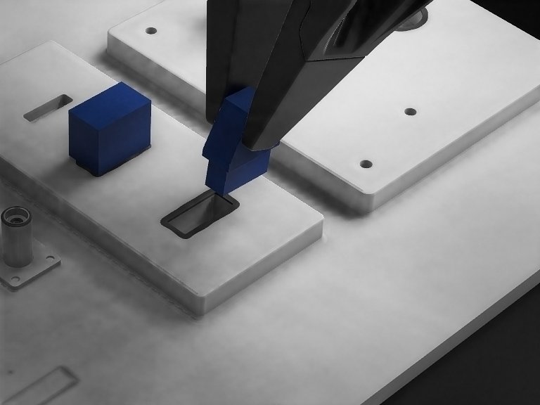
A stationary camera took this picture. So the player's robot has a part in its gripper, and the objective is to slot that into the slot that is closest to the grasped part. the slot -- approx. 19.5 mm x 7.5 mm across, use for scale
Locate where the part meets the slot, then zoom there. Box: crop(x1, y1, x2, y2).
crop(90, 90, 320, 320)
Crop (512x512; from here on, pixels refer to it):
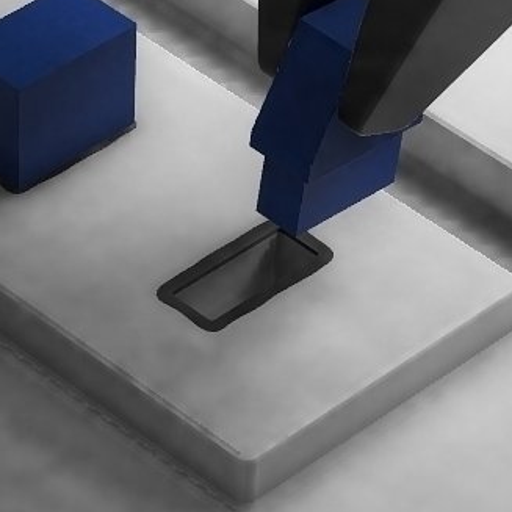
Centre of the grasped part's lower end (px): [325, 196]
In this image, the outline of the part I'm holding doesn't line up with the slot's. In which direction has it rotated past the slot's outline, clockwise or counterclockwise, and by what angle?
Counterclockwise, 1.5°.
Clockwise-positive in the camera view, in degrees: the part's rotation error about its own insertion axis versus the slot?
-1.5°
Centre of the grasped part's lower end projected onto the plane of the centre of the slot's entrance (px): [321, 264]
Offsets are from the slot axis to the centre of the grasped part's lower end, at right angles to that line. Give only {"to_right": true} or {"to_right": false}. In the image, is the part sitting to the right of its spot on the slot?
{"to_right": true}
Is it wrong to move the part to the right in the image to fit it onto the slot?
Yes
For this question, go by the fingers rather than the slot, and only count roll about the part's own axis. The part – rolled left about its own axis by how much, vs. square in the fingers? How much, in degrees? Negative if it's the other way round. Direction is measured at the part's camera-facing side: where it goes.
-1.1
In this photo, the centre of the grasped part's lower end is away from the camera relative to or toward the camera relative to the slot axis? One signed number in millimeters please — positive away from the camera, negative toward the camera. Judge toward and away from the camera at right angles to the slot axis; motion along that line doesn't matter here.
2.7
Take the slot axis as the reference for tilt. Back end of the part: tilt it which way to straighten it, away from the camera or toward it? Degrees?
Toward the camera, 2.1°
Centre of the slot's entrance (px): [246, 273]
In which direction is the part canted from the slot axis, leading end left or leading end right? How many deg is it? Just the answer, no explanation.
Left, 4.8°
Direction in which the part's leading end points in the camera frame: [-0.15, 0.78, 0.60]
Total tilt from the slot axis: 5.3°
